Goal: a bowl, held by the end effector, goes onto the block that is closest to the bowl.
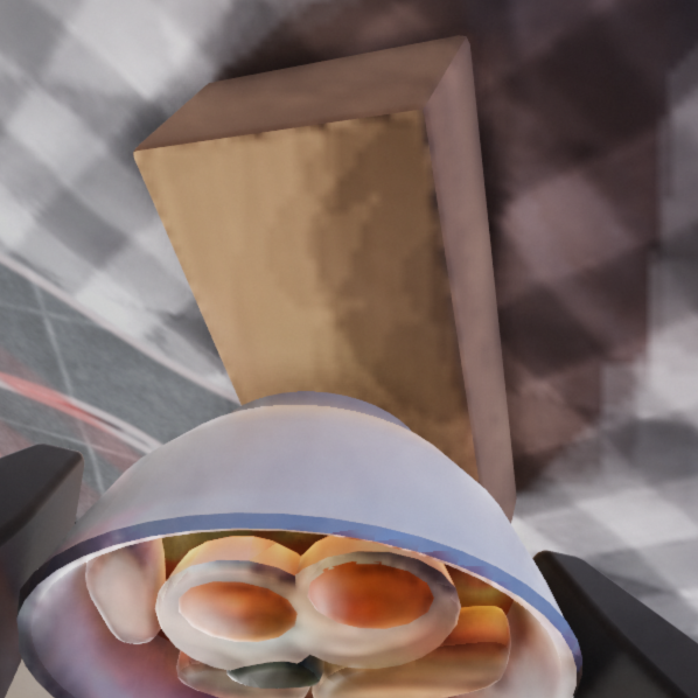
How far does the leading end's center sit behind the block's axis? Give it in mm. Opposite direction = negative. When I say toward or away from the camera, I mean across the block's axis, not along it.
0.3
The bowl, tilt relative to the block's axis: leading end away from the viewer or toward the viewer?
Away
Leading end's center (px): (316, 466)
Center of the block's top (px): (345, 409)
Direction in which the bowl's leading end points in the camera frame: [0.06, -0.64, 0.77]
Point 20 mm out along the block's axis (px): (266, 581)
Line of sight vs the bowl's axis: 53.3°
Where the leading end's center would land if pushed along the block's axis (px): (342, 410)
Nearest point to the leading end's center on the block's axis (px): (319, 466)
